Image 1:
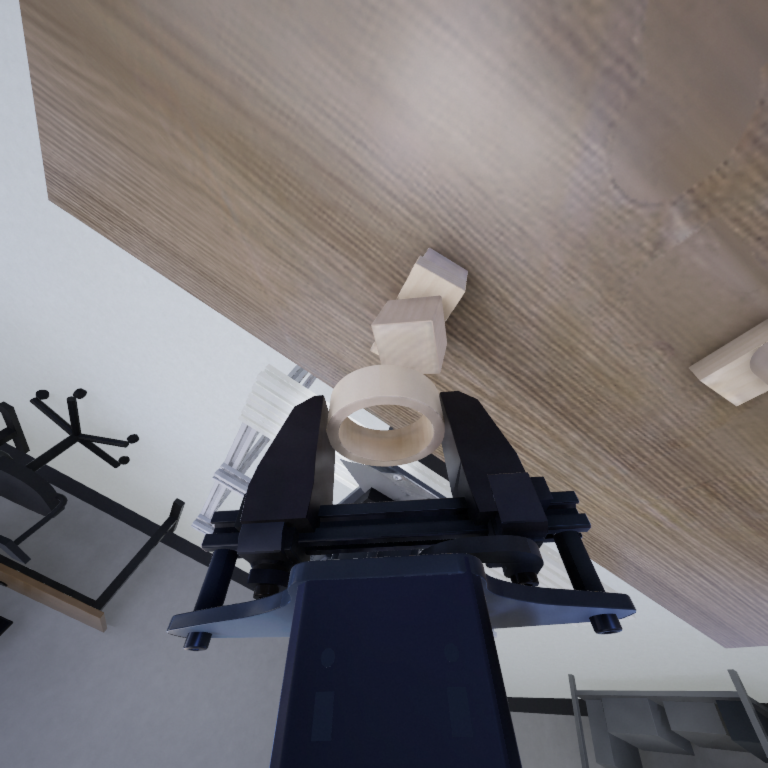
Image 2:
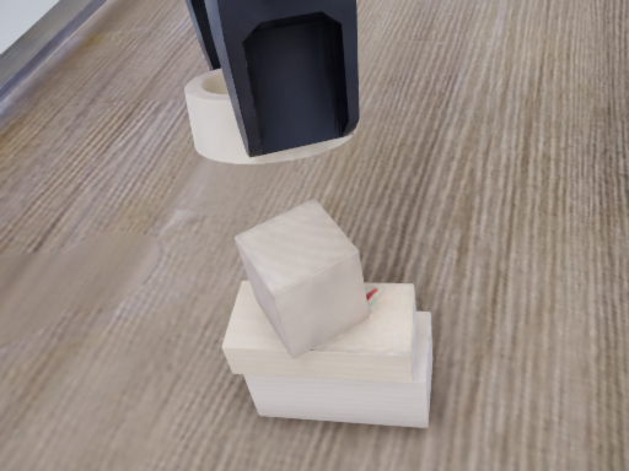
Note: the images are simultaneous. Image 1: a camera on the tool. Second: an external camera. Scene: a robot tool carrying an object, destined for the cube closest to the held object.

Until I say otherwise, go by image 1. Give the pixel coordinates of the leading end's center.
(385, 404)
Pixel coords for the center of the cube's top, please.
(405, 350)
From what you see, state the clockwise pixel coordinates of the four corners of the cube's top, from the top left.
(370, 324), (433, 319), (440, 374), (382, 375)
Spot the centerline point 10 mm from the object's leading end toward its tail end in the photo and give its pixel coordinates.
(385, 424)
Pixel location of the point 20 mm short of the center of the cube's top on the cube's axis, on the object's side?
(396, 373)
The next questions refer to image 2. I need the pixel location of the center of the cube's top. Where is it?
(294, 242)
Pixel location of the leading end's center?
(275, 135)
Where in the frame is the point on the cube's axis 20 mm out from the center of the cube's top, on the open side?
(281, 191)
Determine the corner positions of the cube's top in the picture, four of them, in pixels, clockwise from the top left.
(231, 234), (314, 196), (362, 251), (271, 296)
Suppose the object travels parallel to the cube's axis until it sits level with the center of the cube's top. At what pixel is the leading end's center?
(301, 240)
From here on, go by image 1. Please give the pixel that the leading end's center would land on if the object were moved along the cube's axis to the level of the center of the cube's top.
(405, 354)
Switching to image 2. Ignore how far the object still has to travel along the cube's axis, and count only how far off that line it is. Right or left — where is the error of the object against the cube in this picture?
Right
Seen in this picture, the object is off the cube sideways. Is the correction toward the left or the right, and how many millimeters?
Toward the left, 2.1 mm
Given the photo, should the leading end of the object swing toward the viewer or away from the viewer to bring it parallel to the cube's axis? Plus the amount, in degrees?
17 degrees away
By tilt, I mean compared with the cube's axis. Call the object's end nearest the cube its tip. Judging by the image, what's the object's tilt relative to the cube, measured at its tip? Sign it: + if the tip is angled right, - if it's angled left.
-6°
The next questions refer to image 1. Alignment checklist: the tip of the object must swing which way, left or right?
right
